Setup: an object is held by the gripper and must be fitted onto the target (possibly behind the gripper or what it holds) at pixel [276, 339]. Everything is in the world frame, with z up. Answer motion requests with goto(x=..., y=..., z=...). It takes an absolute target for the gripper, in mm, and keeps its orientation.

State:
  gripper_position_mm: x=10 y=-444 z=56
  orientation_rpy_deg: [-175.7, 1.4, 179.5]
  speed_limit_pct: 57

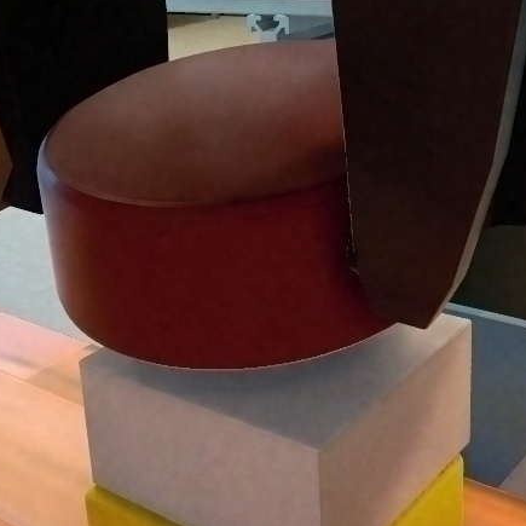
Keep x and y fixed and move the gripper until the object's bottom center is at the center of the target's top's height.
goto(x=10, y=-444, z=48)
